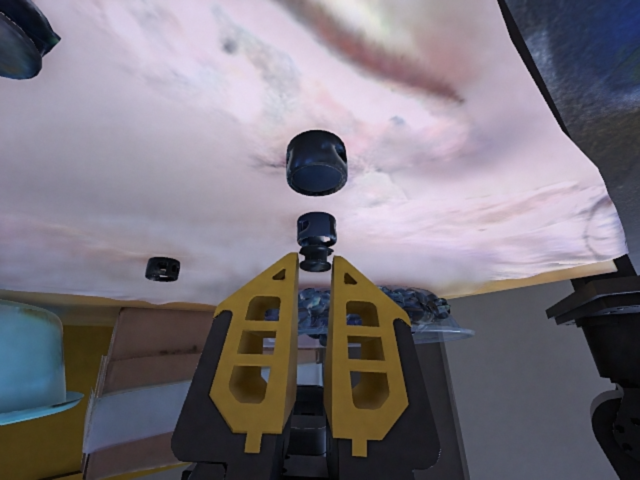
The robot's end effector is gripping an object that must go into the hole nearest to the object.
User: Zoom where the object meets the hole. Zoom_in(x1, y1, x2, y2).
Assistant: zoom_in(260, 190, 360, 290)
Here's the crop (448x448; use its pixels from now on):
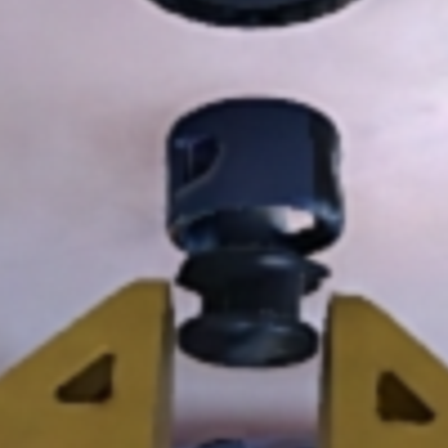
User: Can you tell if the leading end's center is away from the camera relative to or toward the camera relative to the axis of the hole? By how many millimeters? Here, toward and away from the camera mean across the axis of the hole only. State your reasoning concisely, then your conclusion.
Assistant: Leading end at [250, 270], hole at [255, 236]
Gap along the axis ≈ 2.2 mm
Pushed straight in, it lands at [250, 248]
Its miss has a component of 12.2 px away from the camera
Scale that way ≈ 4.02 px/mm
Offset = 12.2 / 4.02 = 3.0 mm
Answer: away, 3.0 mm
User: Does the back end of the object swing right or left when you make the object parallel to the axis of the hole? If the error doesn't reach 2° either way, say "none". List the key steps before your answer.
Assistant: Leading end at [250, 270]
10 mm back along its center line: [246, 375]
If it were straight, that would be at [253, 375]
The difference has a component of 7.6 px left
At about 11.2 px/mm, that's 7.6 / 11.2 = 0.7 mm
Its back end leans asin(0.7 / 10) = 4° that way, so its leading end points right
Answer: right
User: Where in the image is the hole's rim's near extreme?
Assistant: [255, 206]
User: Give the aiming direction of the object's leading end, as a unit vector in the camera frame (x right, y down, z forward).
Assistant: [0.04, -0.92, 0.39]
